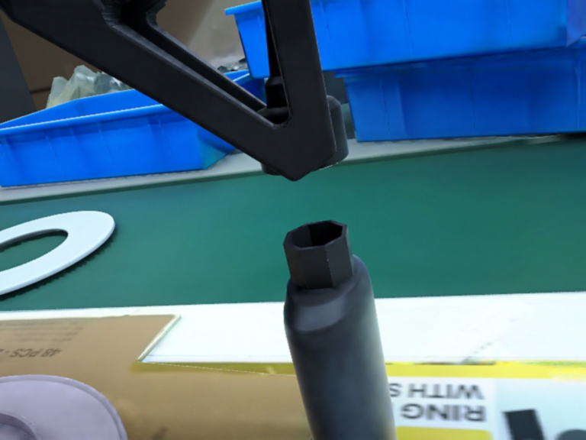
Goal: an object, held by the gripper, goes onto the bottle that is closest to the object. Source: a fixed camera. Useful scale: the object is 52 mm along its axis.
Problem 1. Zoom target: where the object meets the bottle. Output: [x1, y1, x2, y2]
[210, 130, 390, 310]
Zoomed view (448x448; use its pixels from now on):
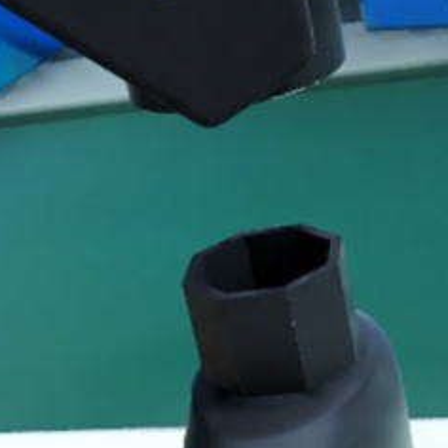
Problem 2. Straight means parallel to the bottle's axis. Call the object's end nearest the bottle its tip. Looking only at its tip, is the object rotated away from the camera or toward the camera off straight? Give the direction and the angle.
Toward the camera, 2°
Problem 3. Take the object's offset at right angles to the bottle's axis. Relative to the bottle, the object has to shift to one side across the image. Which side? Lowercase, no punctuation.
left
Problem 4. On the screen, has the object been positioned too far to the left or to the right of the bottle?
It has been positioned too far to the right.
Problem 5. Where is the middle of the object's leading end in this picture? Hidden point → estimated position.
[237, 78]
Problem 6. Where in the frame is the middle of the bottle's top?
[262, 259]
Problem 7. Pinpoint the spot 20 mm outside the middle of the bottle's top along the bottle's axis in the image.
[231, 109]
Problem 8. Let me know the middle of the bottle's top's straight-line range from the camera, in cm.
16.5 cm
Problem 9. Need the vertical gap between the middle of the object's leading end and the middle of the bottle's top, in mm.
24
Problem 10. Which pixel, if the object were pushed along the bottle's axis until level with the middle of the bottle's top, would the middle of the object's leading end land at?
[274, 256]
